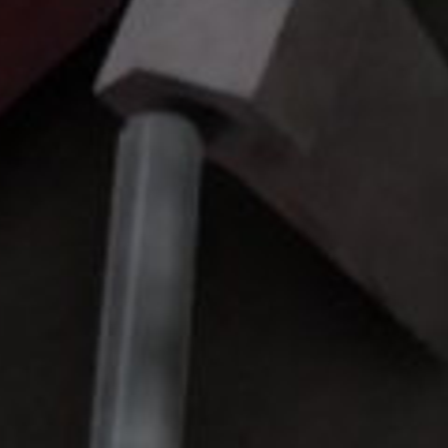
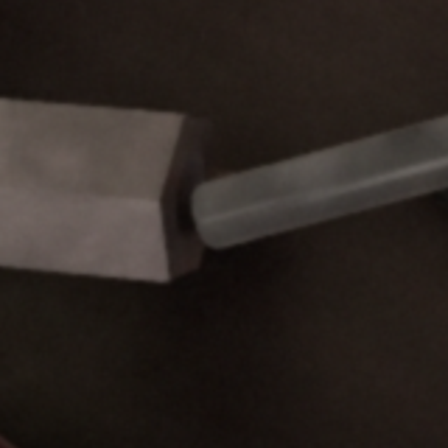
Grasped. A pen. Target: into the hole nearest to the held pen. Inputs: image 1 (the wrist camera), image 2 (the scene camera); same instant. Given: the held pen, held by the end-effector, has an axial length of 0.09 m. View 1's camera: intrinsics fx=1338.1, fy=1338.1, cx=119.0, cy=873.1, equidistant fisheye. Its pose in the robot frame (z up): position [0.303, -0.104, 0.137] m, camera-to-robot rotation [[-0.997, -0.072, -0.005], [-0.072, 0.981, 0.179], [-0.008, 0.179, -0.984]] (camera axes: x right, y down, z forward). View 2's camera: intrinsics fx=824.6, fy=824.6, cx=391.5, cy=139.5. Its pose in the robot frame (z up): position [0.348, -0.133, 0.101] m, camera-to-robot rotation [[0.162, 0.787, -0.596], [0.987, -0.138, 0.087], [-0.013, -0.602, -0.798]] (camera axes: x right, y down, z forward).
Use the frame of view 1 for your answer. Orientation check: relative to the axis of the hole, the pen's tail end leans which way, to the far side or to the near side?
Near side
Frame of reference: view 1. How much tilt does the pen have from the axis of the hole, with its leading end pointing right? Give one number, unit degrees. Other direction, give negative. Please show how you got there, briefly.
Leading end at x=161, y=130
20 mm back along its center line: x=143, y=349
If it were straight, that would be at x=73, y=353
The difference has a component of 63.1 px right
At about 13.23 px/mm, that's 63.1 / 13.23 = 4.8 mm
Its tail end leans asin(4.8 / 20) = 14° that way, so its leading end points left
Final answer: -14
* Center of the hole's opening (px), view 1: x=199, y=123
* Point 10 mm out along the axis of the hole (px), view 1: x=156, y=230
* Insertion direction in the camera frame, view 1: [0.34, -0.92, -0.17]
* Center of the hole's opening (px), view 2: x=191, y=195
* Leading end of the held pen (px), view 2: x=202, y=218
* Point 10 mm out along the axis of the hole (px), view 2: x=291, y=204
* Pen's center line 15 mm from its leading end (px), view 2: x=350, y=178
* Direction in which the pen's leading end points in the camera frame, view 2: [-0.96, 0.26, 0.09]
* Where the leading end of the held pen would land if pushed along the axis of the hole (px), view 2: x=184, y=216
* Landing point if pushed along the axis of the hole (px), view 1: x=168, y=112
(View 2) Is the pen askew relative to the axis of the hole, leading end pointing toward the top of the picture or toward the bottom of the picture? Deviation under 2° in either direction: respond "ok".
Down
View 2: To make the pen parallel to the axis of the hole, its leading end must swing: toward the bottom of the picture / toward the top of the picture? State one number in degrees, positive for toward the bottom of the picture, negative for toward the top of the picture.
-20
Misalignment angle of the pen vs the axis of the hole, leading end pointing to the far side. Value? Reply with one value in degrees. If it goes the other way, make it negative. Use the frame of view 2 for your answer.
3
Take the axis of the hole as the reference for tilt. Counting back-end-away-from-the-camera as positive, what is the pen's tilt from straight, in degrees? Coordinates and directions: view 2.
-3 degrees
